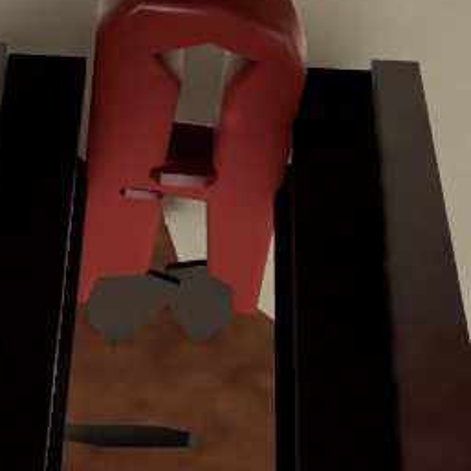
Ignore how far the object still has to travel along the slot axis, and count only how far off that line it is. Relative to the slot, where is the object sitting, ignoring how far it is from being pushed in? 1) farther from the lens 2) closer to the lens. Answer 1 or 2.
1

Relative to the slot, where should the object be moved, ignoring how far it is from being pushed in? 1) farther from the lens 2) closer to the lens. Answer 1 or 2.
2

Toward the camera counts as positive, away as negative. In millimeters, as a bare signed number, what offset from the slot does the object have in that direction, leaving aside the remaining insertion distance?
-5.4

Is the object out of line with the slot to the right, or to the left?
right

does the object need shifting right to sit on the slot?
no

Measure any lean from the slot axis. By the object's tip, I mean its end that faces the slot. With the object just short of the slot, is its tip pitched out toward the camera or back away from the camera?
Back away from the camera

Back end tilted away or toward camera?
toward

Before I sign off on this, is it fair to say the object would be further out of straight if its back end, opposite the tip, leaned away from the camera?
No
